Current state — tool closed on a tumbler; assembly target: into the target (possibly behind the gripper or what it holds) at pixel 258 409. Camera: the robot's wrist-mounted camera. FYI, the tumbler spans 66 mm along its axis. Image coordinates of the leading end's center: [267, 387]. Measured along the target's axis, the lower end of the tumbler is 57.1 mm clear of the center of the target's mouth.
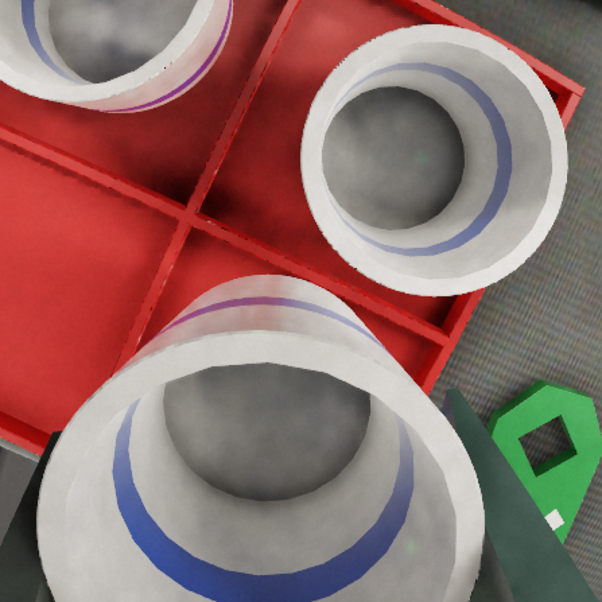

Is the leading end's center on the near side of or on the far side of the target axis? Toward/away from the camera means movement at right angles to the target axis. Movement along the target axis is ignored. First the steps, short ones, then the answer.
Leading end at [267, 387], target at [258, 409]
Gap along the axis ≈ 57.1 mm
Pushed straight in, it lands at [268, 323]
Its miss has a component of 86.2 px to the near side
Scale that way ≈ 3.59 px/mm
Offset = 86.2 / 3.59 = 24.0 mm
Final answer: near side
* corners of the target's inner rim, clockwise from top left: [189, 223], [444, 345], [319, 568], [82, 466]
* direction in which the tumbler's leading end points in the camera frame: [-0.01, -0.25, 0.97]
